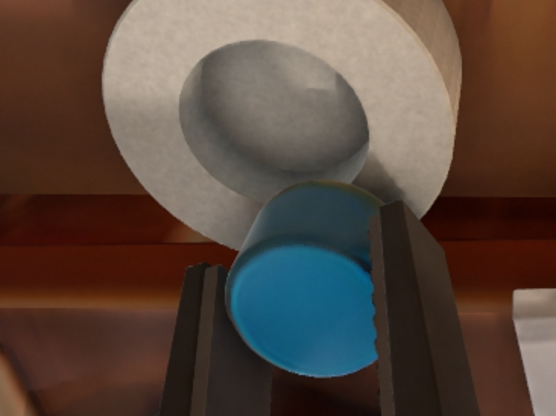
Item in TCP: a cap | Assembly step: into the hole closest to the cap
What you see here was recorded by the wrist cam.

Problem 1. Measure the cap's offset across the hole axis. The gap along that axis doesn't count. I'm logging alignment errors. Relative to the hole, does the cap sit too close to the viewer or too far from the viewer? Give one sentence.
It sits too far from the viewer.

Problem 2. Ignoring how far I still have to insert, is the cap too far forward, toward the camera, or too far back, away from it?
It's too far back.

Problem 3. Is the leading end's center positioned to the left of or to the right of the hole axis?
Right

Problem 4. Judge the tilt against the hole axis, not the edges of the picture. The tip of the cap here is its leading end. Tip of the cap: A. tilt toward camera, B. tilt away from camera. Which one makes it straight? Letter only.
A

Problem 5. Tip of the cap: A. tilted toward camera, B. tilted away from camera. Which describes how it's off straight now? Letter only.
B

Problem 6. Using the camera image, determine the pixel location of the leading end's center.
(330, 246)

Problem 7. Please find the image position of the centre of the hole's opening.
(272, 128)

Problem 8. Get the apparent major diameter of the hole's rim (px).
197

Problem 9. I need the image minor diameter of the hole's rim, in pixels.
158

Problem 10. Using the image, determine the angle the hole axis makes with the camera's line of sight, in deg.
37

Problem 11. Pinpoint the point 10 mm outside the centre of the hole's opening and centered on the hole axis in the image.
(257, 157)

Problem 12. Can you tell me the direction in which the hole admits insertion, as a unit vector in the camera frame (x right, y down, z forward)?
[0.17, -0.51, 0.84]

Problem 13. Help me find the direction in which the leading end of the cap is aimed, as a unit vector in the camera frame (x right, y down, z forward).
[0.15, -0.42, 0.90]

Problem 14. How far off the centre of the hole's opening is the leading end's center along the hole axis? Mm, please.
2.9 mm

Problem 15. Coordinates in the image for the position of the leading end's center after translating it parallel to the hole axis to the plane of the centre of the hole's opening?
(333, 237)
